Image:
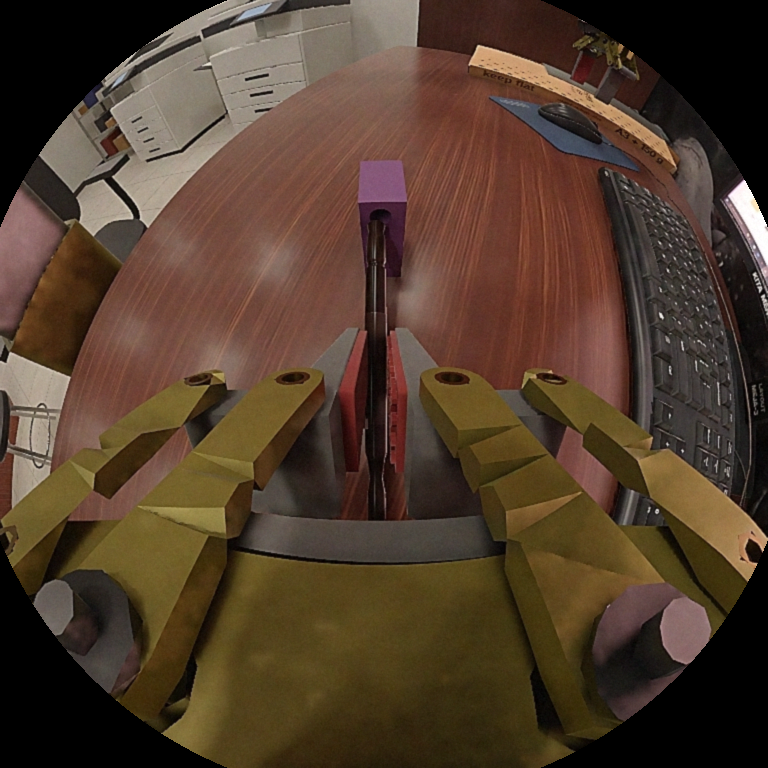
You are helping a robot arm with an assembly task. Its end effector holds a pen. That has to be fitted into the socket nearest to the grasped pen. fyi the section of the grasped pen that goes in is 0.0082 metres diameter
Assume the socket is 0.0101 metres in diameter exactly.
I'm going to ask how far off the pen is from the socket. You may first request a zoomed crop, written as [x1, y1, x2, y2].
[320, 180, 420, 280]
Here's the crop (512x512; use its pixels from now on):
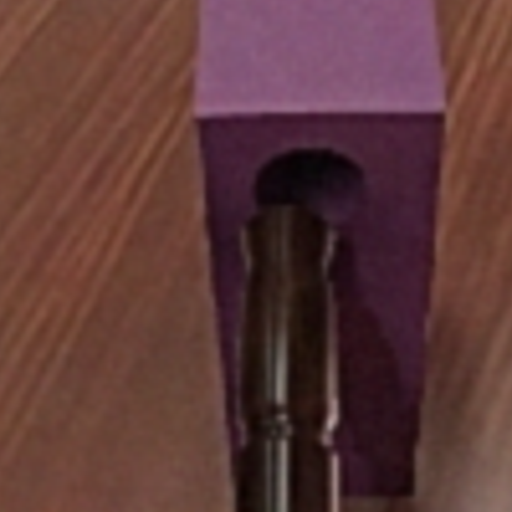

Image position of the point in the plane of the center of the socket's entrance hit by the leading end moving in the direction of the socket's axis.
(287, 213)

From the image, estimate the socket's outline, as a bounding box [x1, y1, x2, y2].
[252, 147, 367, 228]

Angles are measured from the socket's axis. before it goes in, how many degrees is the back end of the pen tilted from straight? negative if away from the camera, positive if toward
-13°

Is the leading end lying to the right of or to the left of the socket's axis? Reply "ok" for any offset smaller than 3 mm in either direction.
ok

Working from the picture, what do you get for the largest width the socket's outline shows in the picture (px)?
115 px

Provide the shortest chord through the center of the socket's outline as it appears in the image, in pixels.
81 px

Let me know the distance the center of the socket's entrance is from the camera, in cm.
13.6 cm

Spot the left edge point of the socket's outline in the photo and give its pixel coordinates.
(252, 190)

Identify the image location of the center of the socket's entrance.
(310, 189)

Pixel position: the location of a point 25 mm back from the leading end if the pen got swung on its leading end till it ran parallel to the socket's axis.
(290, 435)

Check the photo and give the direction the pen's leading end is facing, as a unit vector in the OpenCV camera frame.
[0.00, -1.00, 0.02]

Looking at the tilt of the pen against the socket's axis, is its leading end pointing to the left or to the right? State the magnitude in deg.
Right, 1°

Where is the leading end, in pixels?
(287, 224)

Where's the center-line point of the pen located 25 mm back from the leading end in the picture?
(285, 471)

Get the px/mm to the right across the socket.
11.4

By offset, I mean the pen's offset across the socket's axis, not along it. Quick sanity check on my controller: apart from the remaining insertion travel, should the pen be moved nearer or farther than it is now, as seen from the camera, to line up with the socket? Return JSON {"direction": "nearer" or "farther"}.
{"direction": "nearer"}

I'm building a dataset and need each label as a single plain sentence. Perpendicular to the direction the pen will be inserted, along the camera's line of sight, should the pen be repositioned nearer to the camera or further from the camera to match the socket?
It should be repositioned nearer to the camera.

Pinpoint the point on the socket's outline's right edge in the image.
(368, 188)
